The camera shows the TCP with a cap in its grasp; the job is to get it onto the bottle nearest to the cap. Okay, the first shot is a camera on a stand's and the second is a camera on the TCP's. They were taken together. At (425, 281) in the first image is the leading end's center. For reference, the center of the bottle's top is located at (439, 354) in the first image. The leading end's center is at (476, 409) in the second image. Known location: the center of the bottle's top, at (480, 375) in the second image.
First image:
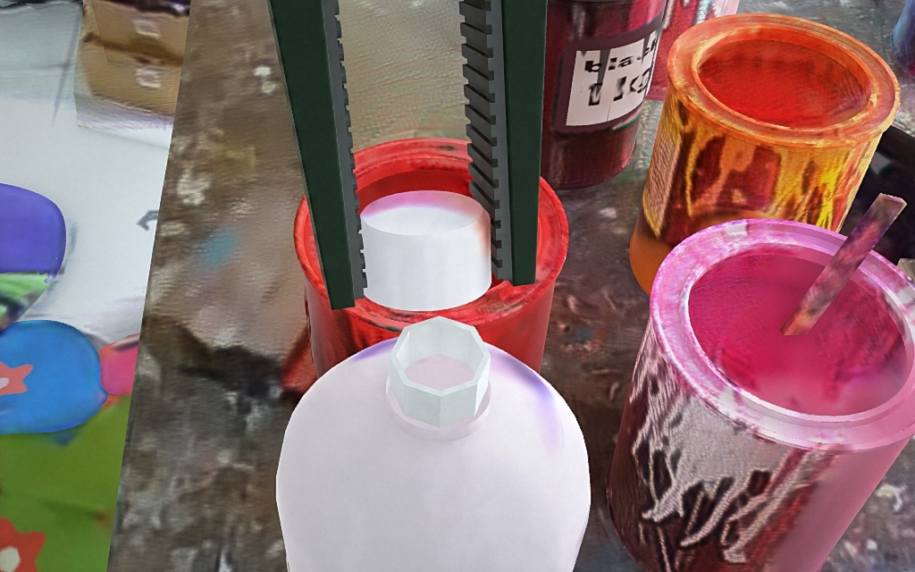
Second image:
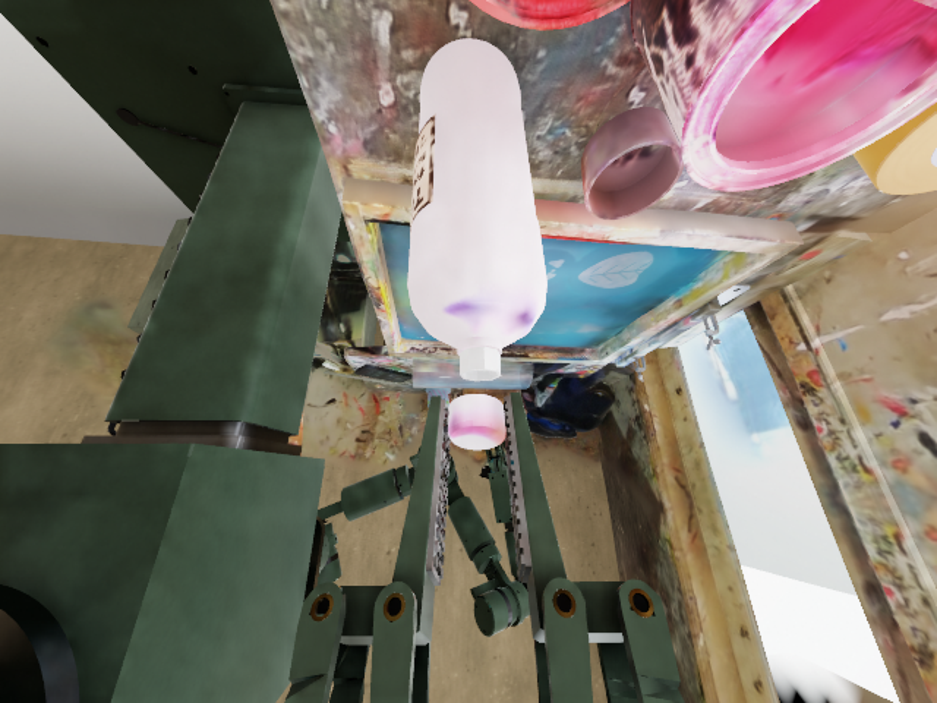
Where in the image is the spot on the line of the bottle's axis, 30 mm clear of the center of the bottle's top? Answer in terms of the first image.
(443, 263)
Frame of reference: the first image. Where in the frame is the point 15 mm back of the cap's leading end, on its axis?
(421, 215)
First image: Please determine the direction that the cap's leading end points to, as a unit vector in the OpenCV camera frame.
[0.04, 0.89, 0.46]
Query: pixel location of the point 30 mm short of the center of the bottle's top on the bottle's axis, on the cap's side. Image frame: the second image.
(481, 432)
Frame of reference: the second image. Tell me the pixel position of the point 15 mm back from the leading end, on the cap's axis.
(477, 437)
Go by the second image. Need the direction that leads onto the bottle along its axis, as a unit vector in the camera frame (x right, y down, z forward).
[-0.01, -0.93, 0.37]
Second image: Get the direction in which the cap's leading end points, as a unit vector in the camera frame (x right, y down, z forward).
[0.00, -0.73, 0.69]
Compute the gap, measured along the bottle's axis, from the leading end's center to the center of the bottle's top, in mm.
19.3 mm
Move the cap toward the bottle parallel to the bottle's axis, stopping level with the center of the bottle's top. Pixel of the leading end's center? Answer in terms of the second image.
(475, 372)
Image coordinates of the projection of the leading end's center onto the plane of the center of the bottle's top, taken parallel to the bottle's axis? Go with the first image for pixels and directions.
(424, 338)
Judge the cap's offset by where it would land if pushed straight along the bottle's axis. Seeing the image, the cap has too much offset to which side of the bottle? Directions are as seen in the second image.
The left
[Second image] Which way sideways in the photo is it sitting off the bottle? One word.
left
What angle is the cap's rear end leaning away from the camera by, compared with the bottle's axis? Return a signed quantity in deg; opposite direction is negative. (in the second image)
-21.4
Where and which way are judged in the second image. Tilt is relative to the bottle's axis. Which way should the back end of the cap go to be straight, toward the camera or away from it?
Away from the camera, by 21.4°.
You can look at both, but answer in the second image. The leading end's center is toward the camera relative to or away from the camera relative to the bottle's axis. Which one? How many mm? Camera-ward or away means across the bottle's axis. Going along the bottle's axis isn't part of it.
toward, 5.3 mm
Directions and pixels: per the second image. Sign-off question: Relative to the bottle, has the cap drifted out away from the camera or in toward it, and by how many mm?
In toward the camera, 5.3 mm
